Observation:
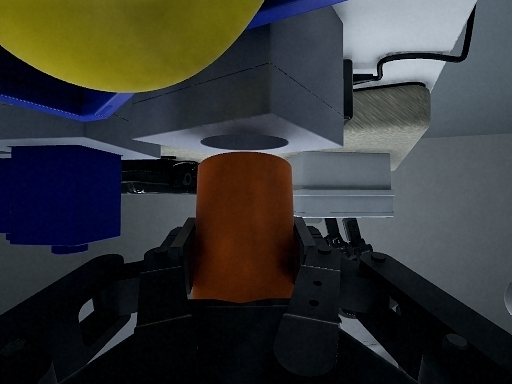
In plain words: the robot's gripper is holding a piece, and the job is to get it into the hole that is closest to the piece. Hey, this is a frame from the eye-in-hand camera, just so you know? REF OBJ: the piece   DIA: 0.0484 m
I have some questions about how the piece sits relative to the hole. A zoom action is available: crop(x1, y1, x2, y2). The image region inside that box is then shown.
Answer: crop(120, 50, 430, 360)
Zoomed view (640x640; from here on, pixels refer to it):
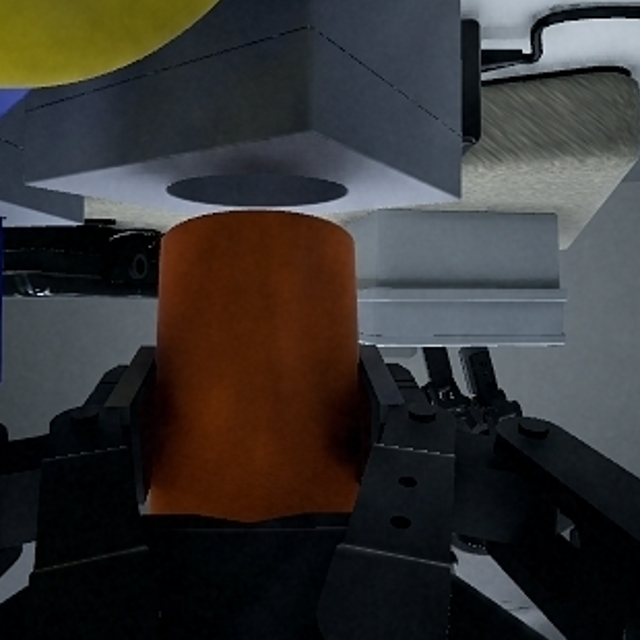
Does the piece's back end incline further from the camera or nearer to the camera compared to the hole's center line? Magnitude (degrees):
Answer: 13.9° nearer
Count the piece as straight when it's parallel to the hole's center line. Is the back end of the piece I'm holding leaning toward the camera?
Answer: Yes.
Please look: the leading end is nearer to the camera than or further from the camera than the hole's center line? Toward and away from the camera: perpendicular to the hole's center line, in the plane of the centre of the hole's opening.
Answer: Nearer
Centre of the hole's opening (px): (257, 193)
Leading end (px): (258, 245)
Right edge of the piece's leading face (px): (353, 246)
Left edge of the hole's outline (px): (166, 192)
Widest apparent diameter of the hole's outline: 182 px
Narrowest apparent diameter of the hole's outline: 34 px
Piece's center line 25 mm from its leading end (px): (258, 343)
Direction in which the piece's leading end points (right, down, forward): [-0.01, -0.97, 0.26]
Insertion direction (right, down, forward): [0.00, -1.00, 0.02]
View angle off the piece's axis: 70.6°
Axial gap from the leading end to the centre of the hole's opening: 18 mm
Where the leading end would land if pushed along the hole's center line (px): (258, 176)
